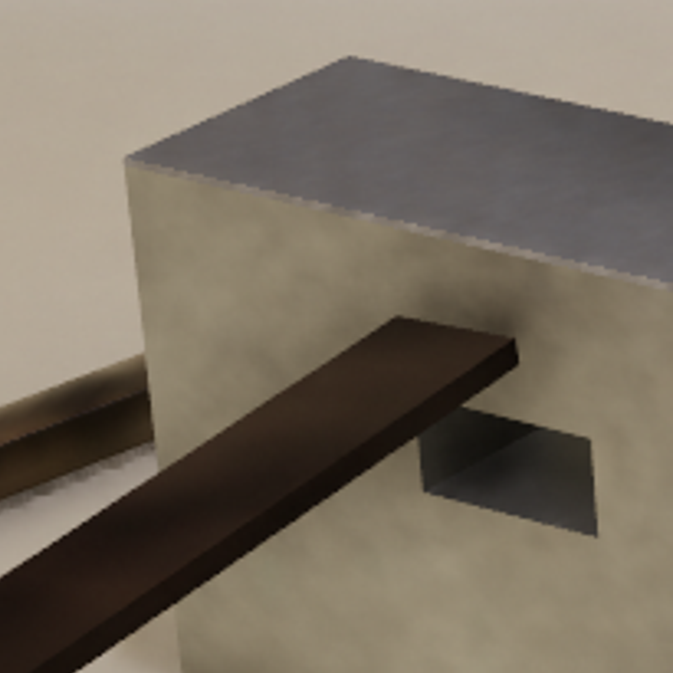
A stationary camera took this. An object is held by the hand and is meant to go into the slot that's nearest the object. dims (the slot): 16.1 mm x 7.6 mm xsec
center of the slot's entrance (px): (505,465)
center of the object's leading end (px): (460,338)
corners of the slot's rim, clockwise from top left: (414,394), (591,438), (598,538), (422,492)
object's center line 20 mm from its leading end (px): (276,464)
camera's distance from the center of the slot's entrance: 39.3 cm
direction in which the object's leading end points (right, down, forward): [0.56, -0.51, 0.65]
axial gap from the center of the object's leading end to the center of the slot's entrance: 1 mm
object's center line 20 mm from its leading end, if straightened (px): (274,434)
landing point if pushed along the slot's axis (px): (470,333)
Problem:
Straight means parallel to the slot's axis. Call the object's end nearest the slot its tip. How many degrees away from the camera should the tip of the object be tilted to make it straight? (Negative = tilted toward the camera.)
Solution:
4°
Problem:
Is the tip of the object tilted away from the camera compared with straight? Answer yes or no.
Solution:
no
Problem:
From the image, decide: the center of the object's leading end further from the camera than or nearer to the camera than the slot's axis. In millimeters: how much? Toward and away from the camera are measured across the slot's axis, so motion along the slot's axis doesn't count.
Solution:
nearer, 3 mm
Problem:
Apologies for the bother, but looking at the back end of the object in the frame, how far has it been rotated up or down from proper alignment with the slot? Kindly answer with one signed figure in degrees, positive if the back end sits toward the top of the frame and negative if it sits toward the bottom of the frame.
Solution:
-5°
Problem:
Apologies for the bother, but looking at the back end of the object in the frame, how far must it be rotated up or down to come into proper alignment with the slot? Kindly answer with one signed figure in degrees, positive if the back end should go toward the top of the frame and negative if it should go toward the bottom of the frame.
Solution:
+5°
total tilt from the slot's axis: 7°
